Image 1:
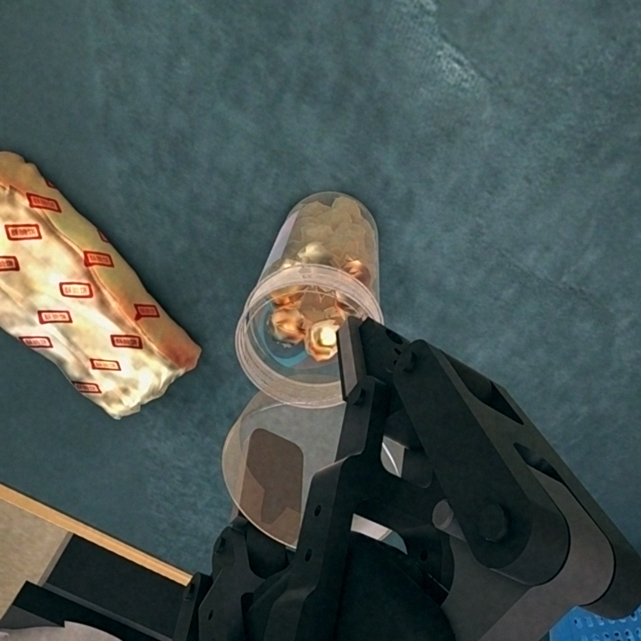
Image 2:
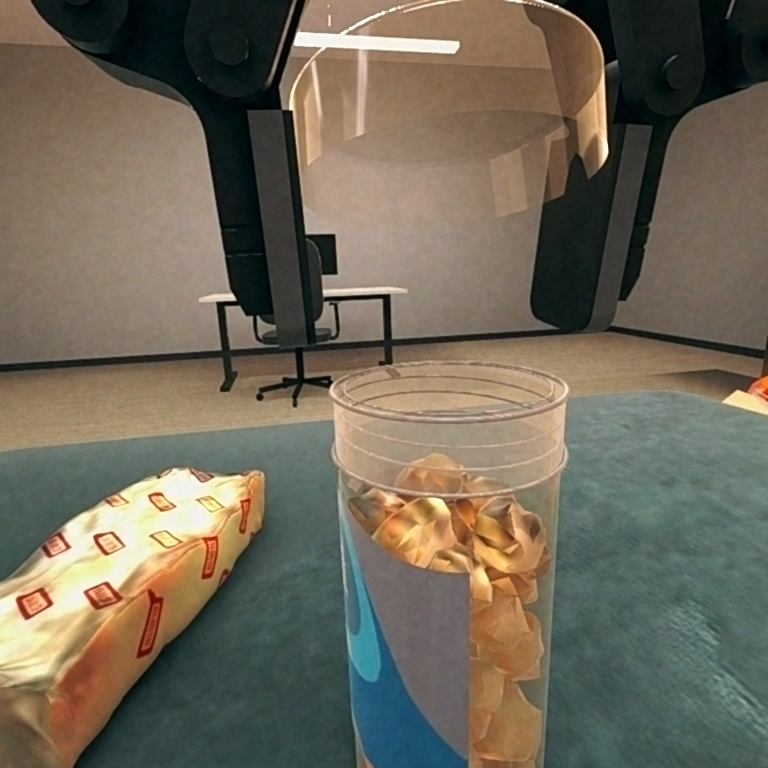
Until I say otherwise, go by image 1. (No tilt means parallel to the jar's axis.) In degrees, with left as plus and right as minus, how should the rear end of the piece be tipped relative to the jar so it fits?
-9°
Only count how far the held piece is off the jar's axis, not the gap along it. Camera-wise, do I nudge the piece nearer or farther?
nearer
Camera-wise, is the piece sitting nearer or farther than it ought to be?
farther
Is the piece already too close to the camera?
No
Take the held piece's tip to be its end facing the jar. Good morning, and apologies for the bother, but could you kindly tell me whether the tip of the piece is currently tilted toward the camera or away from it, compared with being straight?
Away
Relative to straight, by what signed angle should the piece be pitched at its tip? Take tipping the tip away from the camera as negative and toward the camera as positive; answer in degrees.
+5°
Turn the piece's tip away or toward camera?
toward
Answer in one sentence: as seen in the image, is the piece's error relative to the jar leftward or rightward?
Its error is rightward.
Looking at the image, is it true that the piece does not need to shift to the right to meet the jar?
Yes
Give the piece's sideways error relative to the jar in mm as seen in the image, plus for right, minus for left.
+10 mm
